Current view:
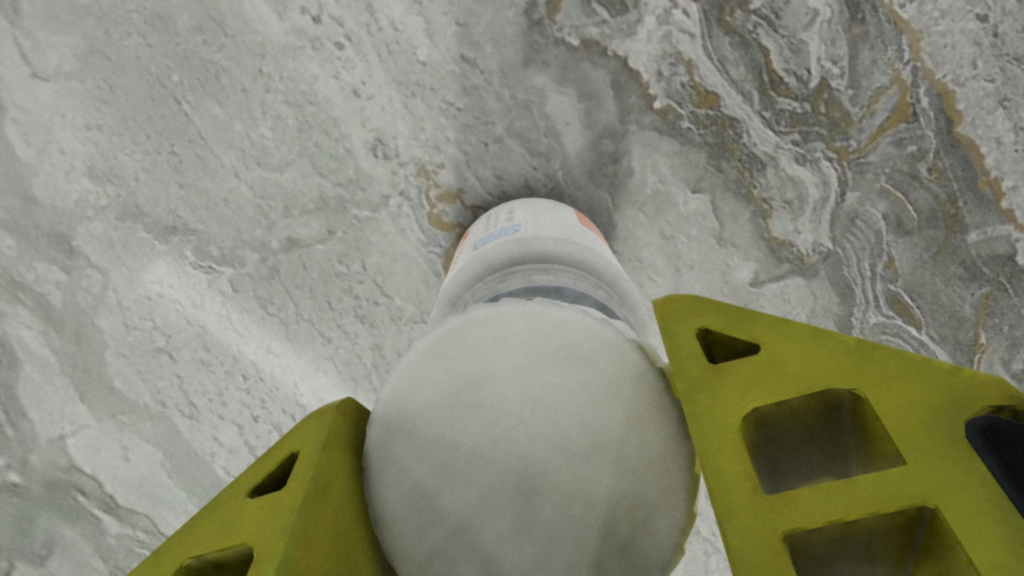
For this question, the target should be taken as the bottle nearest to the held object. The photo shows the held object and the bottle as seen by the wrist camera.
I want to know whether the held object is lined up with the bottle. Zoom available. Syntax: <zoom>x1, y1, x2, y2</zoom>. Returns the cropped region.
<zoom>300, 76, 800, 576</zoom>
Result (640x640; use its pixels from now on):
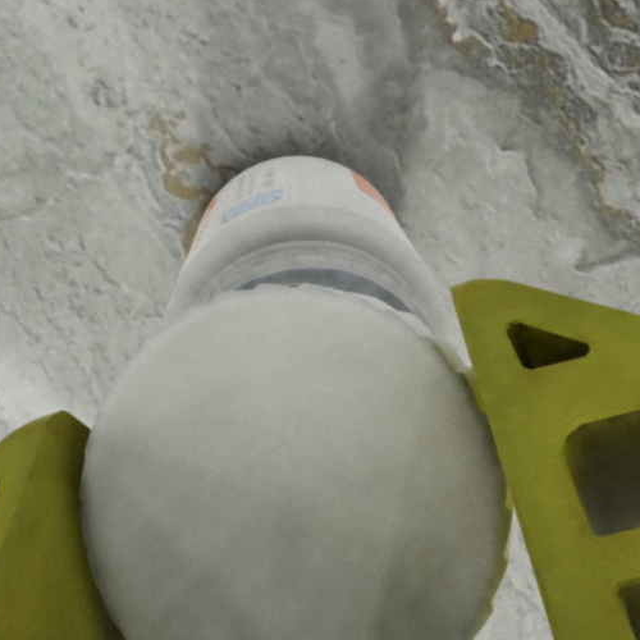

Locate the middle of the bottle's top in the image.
(309, 399)

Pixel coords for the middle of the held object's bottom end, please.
(315, 482)

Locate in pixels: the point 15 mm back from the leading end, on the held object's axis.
(280, 505)

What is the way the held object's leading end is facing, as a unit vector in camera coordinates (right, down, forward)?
[0.26, 0.08, 0.96]

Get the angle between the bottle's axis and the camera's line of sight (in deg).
23 degrees

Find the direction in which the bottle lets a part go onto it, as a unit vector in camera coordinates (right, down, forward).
[0.01, -0.26, 0.97]

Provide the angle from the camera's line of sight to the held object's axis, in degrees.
15 degrees

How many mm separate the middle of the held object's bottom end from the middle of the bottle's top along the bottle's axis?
22 mm

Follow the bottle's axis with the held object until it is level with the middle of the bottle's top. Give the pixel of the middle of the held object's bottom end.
(308, 401)

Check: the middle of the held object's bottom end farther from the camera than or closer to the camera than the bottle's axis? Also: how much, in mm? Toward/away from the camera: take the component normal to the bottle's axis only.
0 mm

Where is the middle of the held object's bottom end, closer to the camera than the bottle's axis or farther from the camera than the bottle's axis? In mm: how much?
0 mm

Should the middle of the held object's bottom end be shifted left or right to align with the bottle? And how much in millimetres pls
0 mm

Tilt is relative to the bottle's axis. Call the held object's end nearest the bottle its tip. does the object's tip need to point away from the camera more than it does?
no

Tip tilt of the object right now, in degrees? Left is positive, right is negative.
-13°
